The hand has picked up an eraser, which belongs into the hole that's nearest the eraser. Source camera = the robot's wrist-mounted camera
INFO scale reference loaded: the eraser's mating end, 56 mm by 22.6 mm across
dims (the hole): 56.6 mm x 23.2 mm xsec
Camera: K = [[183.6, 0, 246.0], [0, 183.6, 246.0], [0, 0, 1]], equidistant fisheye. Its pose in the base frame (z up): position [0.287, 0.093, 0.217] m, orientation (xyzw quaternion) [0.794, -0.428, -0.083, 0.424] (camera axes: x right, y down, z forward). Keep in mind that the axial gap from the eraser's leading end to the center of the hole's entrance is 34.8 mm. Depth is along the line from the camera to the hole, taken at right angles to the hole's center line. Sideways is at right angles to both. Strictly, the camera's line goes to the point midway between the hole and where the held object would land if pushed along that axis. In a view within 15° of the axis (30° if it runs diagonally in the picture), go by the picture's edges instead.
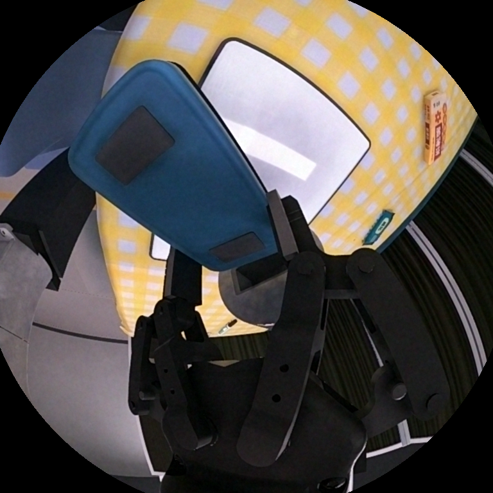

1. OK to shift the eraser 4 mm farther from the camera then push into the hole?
Not yet. Turn the eraser 8.4° counterclockwise, as seen from its back end. Then make that move, and guide it straight in.
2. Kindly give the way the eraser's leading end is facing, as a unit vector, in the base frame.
[-0.37, -0.93, -0.02]
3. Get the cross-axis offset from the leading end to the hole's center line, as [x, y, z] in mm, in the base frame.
[-1.4, 0.5, -3.2]
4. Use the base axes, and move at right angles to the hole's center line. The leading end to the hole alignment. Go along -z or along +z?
-z
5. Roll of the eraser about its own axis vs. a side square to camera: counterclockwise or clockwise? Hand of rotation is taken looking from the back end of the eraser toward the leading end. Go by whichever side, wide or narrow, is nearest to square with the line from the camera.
Clockwise
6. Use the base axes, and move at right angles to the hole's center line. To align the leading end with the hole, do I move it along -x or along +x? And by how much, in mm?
1 mm -x
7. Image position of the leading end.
(249, 248)
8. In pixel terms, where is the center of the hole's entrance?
(266, 266)
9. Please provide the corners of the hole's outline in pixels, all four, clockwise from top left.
(234, 269), (291, 239), (302, 261), (240, 291)
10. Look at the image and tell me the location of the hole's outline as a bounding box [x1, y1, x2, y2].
[234, 239, 302, 291]
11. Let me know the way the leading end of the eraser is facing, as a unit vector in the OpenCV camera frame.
[0.46, 0.46, 0.76]
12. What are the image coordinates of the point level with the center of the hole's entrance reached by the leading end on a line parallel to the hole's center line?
(268, 268)
